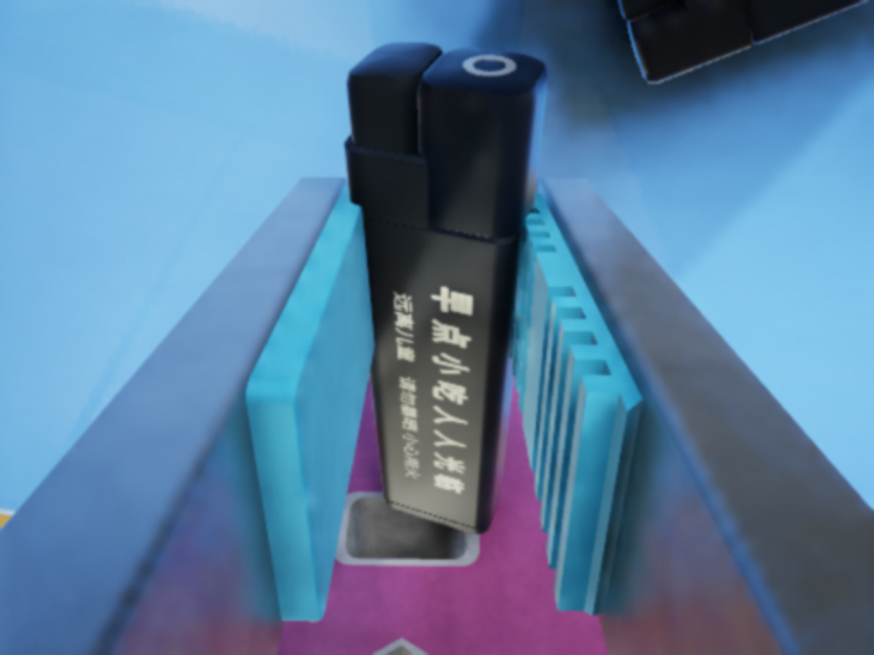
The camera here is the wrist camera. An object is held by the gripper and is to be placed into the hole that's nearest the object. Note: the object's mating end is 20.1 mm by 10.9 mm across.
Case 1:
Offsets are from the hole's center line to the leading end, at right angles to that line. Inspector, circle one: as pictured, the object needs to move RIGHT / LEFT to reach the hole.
Left
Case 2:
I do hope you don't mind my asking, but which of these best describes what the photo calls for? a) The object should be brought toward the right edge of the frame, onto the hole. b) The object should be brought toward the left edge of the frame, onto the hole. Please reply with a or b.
b
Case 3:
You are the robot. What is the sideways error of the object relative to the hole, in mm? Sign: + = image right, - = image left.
+6.4 mm
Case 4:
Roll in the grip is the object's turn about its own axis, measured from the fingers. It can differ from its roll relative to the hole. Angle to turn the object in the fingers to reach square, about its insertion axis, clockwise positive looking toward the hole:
-19°
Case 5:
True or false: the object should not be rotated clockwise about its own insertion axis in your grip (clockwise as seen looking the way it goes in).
True
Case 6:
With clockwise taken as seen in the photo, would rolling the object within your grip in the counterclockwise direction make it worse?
No
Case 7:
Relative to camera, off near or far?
Far
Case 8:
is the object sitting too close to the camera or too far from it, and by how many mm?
too far from the camera, 4.9 mm
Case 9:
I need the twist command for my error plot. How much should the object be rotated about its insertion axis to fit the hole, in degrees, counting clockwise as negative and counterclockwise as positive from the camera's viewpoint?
19°
